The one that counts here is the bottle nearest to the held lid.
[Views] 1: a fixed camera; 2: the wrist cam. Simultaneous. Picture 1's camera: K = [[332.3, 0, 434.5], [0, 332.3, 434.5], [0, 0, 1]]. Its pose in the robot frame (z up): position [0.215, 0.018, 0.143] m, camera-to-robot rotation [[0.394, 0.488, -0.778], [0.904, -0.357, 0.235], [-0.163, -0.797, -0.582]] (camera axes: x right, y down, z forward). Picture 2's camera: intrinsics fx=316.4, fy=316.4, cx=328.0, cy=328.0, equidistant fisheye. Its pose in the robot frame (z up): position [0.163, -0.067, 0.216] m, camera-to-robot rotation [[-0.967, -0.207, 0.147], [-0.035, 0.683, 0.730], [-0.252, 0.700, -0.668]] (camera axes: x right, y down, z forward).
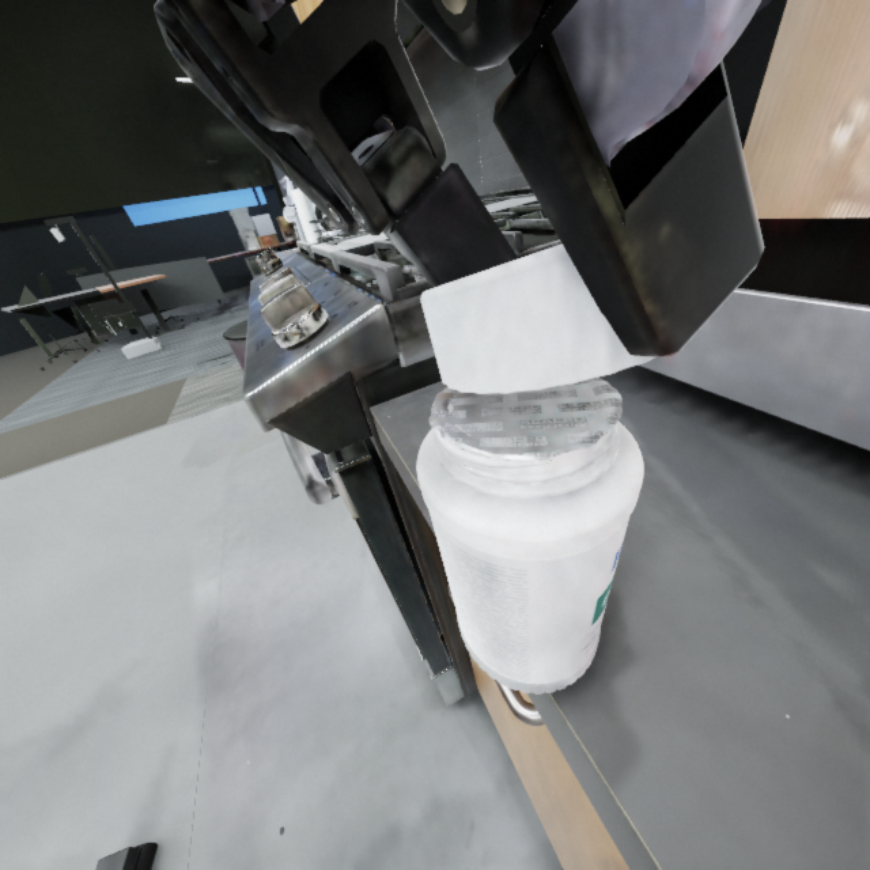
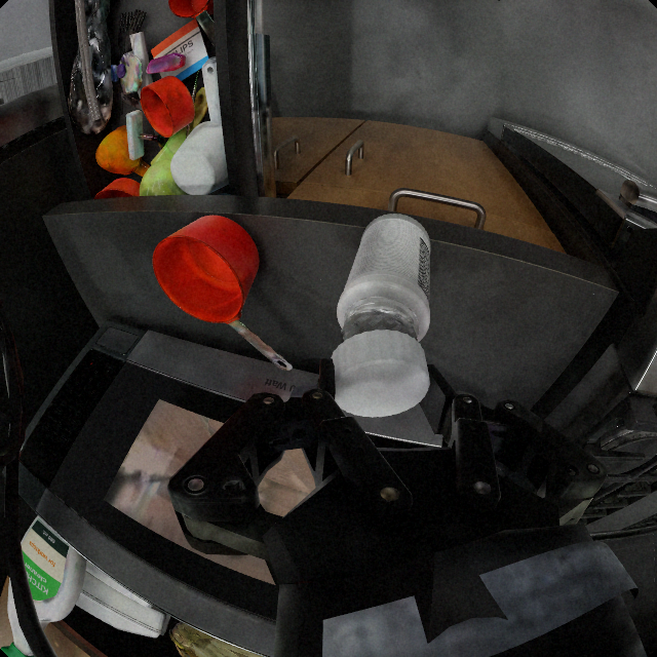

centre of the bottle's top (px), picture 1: (518, 398)
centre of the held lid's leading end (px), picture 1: (553, 347)
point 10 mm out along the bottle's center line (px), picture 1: (517, 356)
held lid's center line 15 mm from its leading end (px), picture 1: (541, 276)
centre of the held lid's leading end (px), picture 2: (377, 363)
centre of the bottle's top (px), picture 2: (378, 338)
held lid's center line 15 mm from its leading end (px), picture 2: (380, 386)
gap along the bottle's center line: 8 mm
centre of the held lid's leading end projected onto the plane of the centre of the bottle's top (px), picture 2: (379, 352)
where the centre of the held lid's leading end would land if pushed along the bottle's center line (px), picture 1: (551, 379)

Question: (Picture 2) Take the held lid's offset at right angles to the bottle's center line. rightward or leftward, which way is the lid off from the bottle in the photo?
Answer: rightward

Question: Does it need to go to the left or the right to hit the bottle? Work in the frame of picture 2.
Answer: left

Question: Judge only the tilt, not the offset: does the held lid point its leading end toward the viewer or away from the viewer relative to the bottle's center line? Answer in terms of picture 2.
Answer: away

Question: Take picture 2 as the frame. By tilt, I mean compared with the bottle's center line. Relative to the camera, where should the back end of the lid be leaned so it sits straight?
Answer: Away from the camera

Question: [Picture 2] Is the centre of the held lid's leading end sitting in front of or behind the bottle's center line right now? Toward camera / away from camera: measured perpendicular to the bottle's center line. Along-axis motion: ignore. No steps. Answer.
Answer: behind

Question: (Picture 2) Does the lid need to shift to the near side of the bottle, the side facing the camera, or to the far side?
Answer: near
